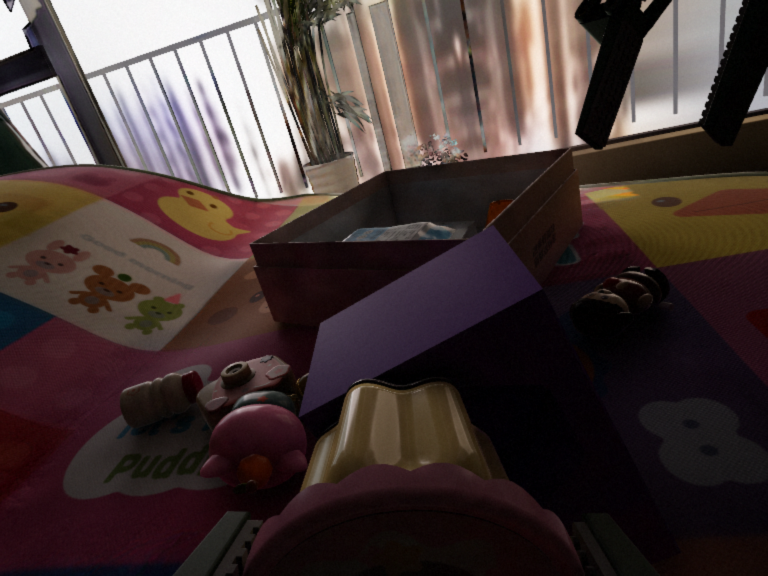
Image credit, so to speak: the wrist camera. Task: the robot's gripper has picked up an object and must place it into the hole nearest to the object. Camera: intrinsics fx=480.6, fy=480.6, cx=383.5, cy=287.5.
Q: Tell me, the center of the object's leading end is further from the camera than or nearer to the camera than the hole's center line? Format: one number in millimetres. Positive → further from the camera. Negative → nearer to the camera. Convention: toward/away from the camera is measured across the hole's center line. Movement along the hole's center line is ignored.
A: -13.1
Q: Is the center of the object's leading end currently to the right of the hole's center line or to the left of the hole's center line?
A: left
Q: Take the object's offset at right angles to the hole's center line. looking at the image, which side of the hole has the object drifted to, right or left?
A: left
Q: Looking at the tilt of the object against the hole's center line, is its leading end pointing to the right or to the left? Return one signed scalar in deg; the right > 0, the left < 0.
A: 1
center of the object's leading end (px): (402, 438)
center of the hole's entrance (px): (485, 459)
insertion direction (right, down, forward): [-0.01, -0.40, 0.92]
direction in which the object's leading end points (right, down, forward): [0.00, -0.42, 0.91]
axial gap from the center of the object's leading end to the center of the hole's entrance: 2.4 mm
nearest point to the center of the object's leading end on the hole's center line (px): (487, 466)
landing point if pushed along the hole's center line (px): (402, 431)
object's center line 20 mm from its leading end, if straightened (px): (407, 505)
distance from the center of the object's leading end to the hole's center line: 23.4 mm
